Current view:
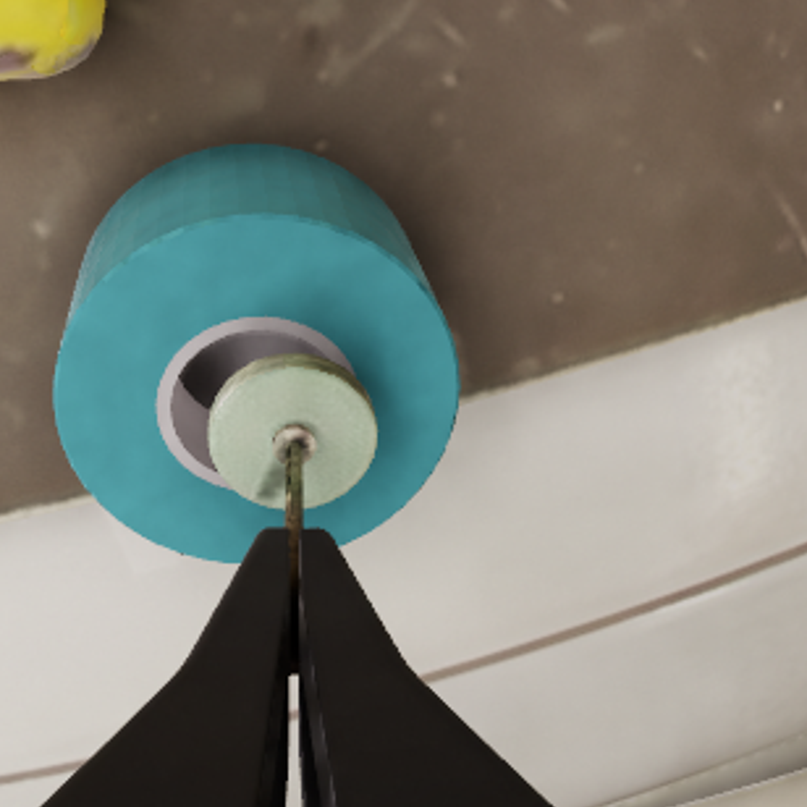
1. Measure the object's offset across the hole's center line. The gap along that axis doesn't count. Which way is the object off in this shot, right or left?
It's off to the right.
